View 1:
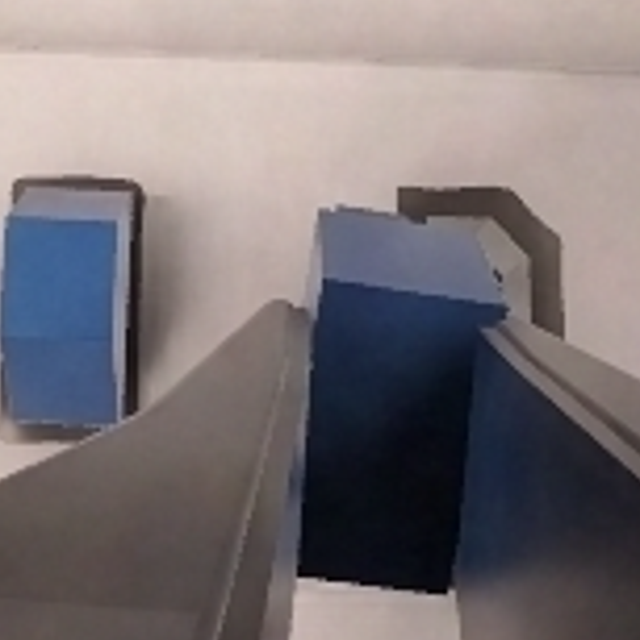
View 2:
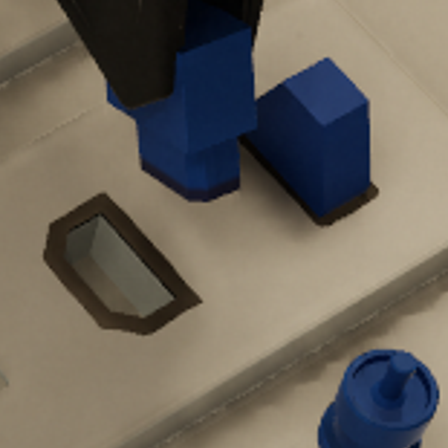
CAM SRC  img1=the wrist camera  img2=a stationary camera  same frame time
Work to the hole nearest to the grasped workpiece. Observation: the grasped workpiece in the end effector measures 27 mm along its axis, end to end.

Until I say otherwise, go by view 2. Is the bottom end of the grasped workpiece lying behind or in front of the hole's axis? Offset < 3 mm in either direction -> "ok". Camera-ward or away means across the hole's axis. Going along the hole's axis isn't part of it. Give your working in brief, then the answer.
View 2: leading end at (186, 176), hole at (113, 269)
View 1: leading end at (367, 308), hole at (480, 313)
Let g be the gap along the axis, d the offset away from view 2's camera, and s the offset to the right in view 2
s ≈ 6.2 mm
In view 2 it looks 16.0 mm out along the axis: 0.57 g + 0.82 d - 0.01 s = 16.0
In view 1 it looks -7.6 mm out along the axis: 0.26 g - 0.96 d - 0.08 s = -7.6
Solving: g = 12.6 mm, d = 10.8 mm
=> behind
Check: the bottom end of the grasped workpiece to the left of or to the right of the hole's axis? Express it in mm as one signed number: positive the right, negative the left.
6.2
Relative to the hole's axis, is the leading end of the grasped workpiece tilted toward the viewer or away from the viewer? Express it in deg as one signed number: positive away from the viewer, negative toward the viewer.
-21
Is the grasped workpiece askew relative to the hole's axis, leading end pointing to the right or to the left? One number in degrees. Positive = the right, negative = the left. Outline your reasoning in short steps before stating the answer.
Leading end at (186, 176)
10 mm back along its center line: (181, 116)
If it were straight, that would be at (199, 136)
The difference has a component of 22.5 px to the left
At about 6.95 px/mm, that's 22.5 / 6.95 = 3.2 mm
Its back end leans asin(3.2 / 10) = 19° that way, so its leading end points to the right
=> 19
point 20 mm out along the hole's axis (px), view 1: (536, 277)
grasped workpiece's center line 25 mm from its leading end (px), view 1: (385, 435)
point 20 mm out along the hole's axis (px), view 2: (136, 192)
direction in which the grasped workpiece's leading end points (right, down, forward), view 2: [0.17, 0.80, 0.58]
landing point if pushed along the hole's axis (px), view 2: (170, 225)
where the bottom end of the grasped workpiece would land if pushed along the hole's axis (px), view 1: (347, 327)
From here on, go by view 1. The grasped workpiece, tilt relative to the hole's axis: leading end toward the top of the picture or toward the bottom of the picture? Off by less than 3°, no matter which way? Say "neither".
up
